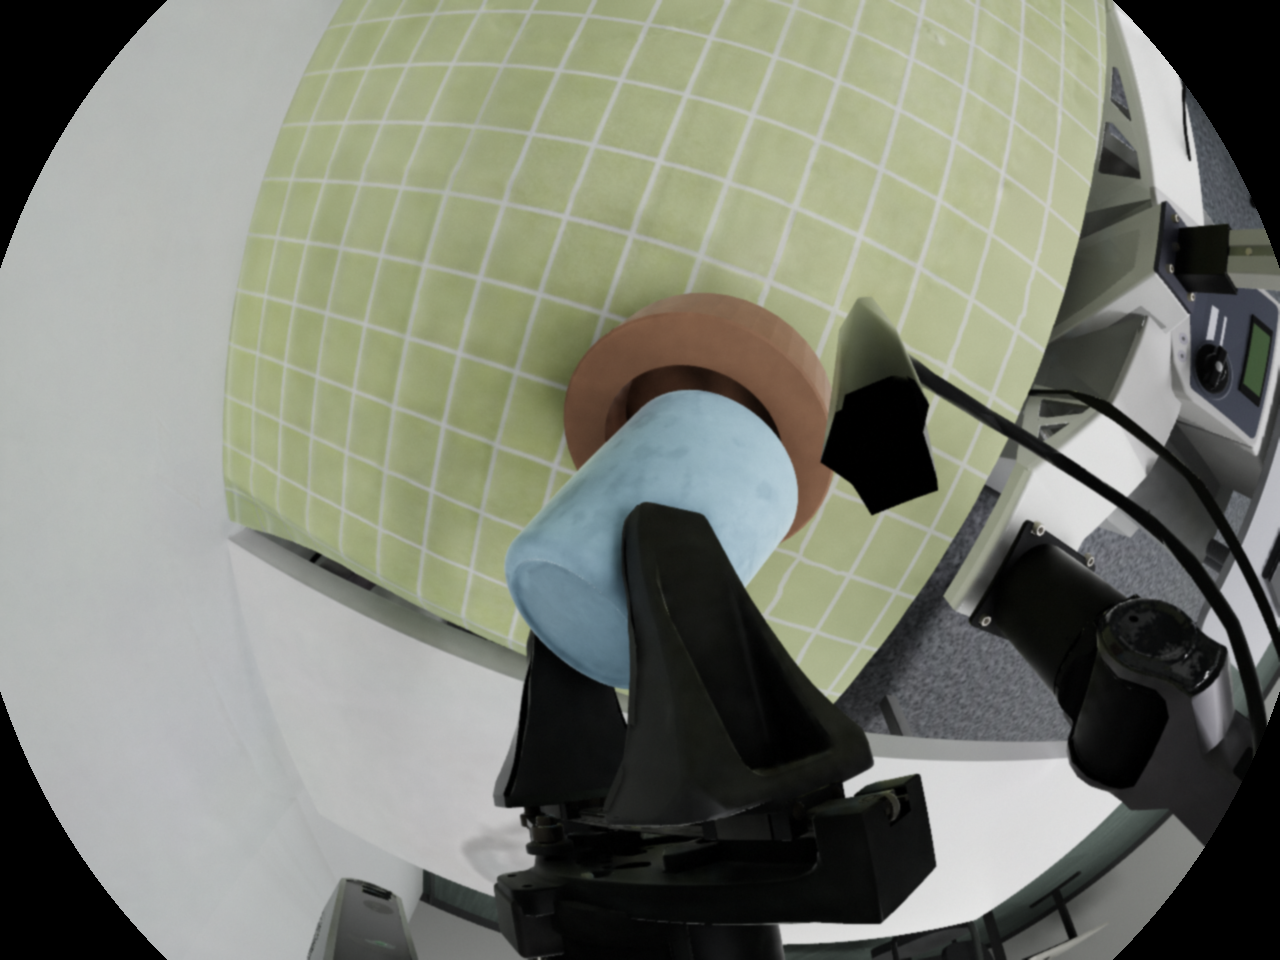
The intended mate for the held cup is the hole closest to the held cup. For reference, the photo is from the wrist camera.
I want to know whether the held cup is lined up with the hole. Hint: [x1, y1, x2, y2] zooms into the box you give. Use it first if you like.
[420, 210, 990, 780]
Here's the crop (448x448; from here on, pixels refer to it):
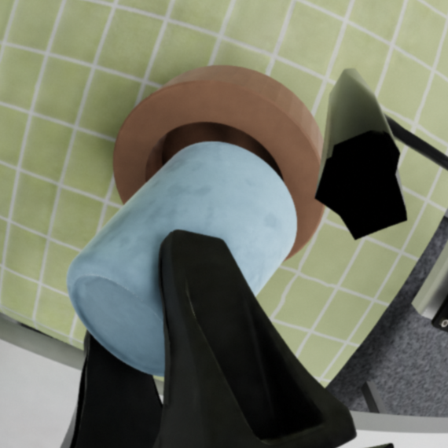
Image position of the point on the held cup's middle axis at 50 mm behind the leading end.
[169, 273]
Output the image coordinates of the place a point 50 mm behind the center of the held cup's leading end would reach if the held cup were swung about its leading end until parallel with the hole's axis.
[192, 284]
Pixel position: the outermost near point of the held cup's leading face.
[253, 152]
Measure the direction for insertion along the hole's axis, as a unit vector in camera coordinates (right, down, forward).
[0.35, -0.56, 0.75]
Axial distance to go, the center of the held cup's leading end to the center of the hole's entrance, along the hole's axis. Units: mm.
13.8 mm
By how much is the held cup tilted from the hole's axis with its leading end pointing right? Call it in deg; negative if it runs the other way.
11
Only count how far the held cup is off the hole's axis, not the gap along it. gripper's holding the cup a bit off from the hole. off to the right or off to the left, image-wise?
to the right
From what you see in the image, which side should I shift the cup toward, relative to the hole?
The left
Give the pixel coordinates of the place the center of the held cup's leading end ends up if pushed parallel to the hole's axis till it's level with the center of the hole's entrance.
[230, 198]
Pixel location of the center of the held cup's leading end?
[223, 213]
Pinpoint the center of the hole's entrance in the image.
[212, 190]
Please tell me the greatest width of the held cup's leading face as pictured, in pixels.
151 px
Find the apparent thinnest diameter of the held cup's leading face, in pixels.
117 px
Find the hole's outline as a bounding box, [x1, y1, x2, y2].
[145, 121, 285, 247]
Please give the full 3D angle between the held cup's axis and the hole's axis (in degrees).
12°
